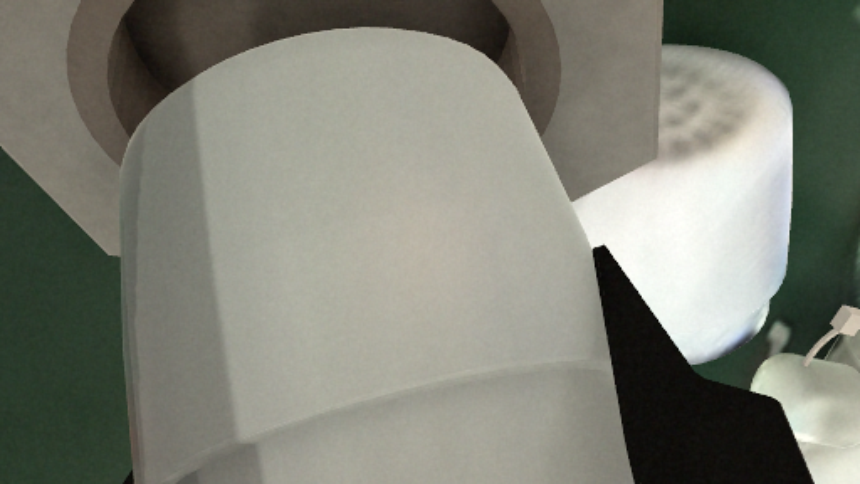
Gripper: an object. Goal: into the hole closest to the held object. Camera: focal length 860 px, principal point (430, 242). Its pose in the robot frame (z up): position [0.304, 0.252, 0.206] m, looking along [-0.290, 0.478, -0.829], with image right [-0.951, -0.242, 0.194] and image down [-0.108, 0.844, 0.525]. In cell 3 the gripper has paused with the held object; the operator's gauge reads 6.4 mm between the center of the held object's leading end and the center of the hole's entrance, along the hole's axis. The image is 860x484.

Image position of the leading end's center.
(323, 139)
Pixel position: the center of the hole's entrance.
(322, 104)
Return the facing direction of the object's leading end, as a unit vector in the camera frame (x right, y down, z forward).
[-0.26, -0.89, 0.37]
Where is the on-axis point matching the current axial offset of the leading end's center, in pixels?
(322, 138)
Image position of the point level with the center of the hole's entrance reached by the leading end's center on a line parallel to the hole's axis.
(322, 104)
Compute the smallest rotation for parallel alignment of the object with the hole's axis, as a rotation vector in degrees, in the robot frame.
[7, 12, -6]
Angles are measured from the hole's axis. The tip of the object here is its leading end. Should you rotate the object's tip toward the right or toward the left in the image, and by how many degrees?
Toward the right, 12°
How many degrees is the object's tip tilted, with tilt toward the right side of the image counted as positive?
-12°
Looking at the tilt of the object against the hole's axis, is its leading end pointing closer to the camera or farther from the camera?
closer
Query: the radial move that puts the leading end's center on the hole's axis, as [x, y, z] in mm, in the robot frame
[0.1, 0.0, 0.0]
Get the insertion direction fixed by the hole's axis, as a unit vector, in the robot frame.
[0.00, -0.43, -0.90]
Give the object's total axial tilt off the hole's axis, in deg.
15
